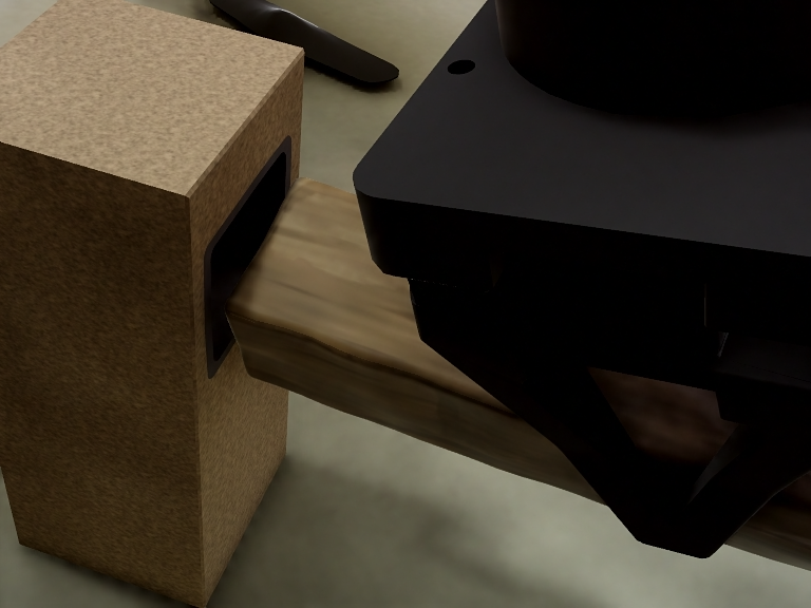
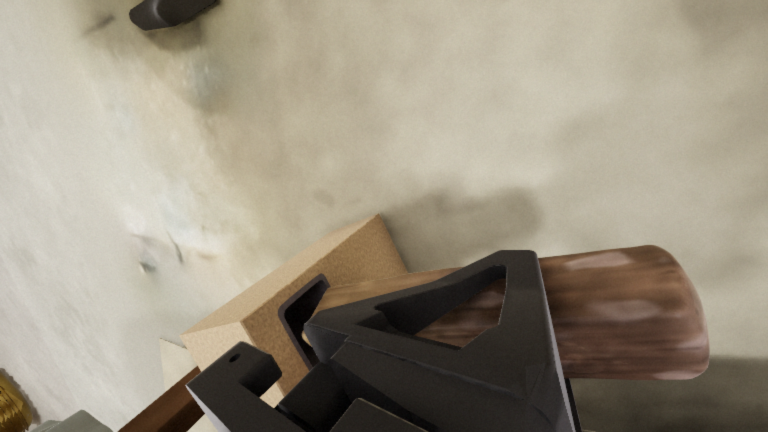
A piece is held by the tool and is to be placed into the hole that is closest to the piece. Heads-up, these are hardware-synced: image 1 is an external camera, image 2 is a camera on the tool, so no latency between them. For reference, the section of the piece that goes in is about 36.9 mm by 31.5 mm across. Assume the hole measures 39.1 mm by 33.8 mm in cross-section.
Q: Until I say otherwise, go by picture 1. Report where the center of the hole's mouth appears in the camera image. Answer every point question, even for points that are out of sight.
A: x=250, y=255

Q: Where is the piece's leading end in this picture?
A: x=269, y=276

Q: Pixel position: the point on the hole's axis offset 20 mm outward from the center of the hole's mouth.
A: x=336, y=281

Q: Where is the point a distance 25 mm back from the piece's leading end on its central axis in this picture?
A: x=376, y=312

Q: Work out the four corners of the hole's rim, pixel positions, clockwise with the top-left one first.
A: x=286, y=144, x=282, y=259, x=212, y=369, x=209, y=250

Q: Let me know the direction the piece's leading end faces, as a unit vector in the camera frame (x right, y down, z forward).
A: [-0.93, -0.31, 0.21]

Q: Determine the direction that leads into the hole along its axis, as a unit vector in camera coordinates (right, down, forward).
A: [-0.95, -0.28, 0.15]

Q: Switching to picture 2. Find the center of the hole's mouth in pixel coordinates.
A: x=320, y=325

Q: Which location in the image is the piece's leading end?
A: x=332, y=330

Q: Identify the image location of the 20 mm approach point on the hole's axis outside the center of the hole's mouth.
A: x=348, y=320

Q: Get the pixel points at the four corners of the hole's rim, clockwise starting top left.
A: x=281, y=312, x=322, y=277, x=352, y=335, x=319, y=379

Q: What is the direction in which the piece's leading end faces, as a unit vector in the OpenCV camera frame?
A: [-0.82, 0.23, 0.52]

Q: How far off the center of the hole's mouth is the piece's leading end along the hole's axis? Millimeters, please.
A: 6 mm

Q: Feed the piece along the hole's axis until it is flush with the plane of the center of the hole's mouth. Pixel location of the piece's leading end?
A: x=324, y=332

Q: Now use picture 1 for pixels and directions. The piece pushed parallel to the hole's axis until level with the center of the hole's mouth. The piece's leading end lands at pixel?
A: x=241, y=267

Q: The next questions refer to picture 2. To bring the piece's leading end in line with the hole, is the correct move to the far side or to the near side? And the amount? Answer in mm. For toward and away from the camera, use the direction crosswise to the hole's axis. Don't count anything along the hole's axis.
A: 2 mm to the near side

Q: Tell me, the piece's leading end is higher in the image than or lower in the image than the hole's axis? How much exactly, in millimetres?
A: 4 mm lower

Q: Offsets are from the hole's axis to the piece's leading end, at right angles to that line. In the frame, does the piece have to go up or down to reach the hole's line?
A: It has to go up in the frame.

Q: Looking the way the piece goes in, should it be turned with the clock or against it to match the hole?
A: With it

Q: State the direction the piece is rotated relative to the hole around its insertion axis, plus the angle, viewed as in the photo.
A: counterclockwise, 17.6°

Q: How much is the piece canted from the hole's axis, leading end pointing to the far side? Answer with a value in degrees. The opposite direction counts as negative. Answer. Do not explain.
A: -1.1

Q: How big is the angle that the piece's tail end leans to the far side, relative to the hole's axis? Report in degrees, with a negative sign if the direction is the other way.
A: 1.1

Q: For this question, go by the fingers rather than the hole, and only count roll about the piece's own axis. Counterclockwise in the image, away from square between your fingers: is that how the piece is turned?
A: Yes

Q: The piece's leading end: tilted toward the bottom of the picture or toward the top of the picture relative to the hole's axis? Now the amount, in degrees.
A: 3.9° up

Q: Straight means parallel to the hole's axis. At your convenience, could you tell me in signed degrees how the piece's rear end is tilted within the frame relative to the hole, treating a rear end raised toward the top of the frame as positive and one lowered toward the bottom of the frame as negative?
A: -3.9°

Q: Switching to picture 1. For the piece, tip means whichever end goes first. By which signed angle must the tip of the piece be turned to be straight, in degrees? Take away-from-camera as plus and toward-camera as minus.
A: -3.5°

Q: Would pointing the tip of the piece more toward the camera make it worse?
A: No
